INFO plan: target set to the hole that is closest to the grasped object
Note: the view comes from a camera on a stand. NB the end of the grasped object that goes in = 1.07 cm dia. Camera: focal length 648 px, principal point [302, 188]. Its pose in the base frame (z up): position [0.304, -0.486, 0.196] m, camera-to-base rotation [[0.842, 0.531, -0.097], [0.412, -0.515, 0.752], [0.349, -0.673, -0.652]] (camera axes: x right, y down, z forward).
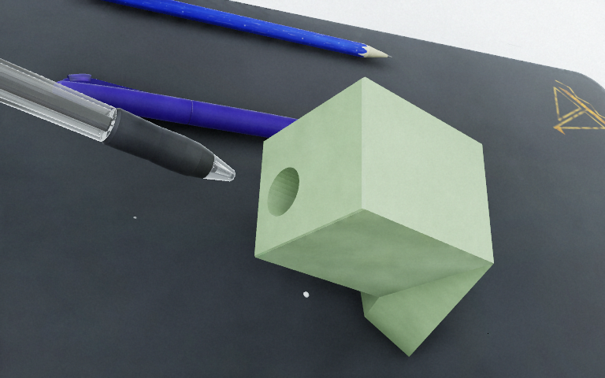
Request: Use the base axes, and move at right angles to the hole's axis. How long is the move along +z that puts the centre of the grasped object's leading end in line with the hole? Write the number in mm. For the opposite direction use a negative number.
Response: +5.8
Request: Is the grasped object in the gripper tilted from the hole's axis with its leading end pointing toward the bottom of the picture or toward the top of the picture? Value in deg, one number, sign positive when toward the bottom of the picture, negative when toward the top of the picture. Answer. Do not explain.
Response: +1
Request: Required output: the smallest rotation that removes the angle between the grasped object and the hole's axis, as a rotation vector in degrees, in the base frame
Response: [1, 0, 0]
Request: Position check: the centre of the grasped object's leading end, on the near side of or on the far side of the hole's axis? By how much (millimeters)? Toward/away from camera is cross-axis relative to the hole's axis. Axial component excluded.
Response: Far side, 8.1 mm
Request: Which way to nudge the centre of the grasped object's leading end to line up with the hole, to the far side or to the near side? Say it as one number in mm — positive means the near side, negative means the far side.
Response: +8.1
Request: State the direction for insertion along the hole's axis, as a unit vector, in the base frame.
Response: [0.77, 0.57, -0.30]
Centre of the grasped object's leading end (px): [232, 176]
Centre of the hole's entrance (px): [282, 191]
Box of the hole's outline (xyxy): [267, 167, 299, 216]
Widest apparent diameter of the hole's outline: 52 px
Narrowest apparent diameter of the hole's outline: 27 px
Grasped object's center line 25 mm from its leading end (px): [158, 145]
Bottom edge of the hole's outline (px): [273, 215]
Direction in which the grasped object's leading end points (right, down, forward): [0.77, 0.33, 0.55]
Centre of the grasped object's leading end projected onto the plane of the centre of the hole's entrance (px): [268, 190]
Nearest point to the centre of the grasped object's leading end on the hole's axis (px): [245, 176]
